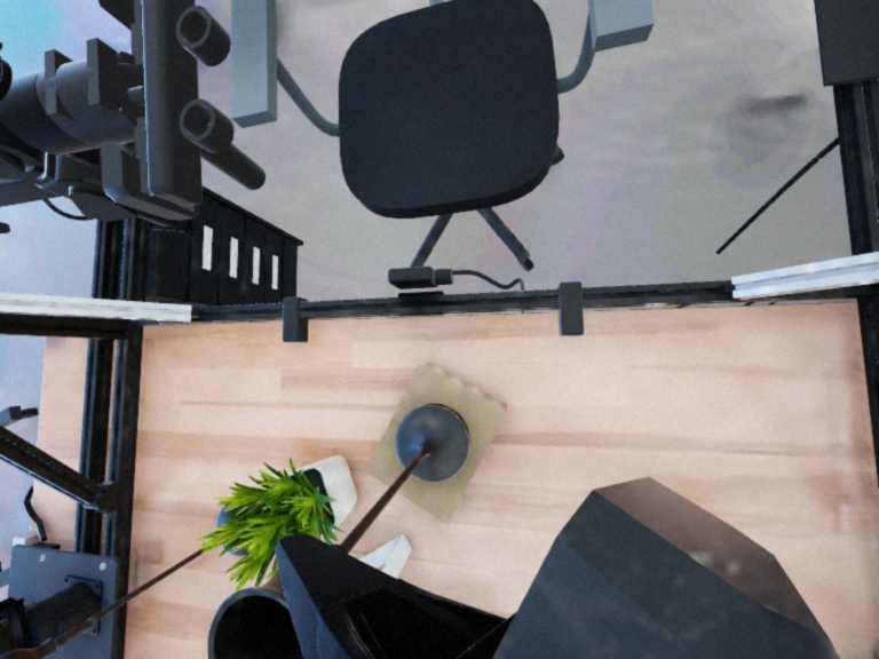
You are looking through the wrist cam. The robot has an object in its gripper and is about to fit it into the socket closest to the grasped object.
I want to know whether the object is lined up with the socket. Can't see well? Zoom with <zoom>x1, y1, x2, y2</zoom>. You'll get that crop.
<zoom>270, 290, 520, 540</zoom>
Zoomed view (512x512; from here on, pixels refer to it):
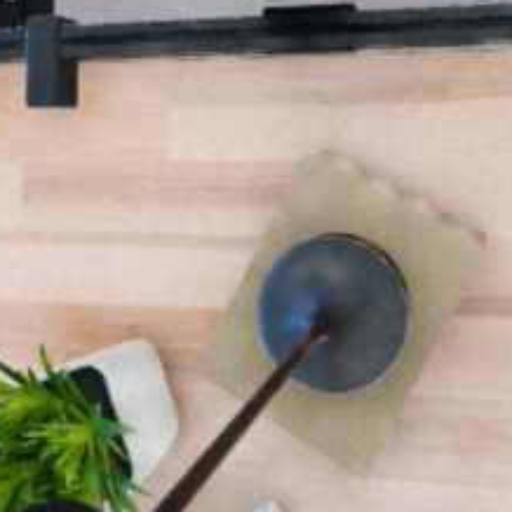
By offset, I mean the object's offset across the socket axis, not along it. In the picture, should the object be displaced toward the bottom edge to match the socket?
Yes
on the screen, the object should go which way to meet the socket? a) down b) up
a
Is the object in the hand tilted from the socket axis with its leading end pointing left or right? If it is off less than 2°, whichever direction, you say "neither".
neither
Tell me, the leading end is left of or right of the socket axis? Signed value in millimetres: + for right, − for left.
3.5
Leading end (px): x=332, y=312
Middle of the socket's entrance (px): x=339, y=304
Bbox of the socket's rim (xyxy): [272, 232, 409, 376]
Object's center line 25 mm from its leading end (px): x=320, y=327
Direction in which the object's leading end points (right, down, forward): [0.18, 0.07, 0.98]
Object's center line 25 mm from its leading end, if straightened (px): x=318, y=327
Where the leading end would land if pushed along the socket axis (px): x=346, y=297
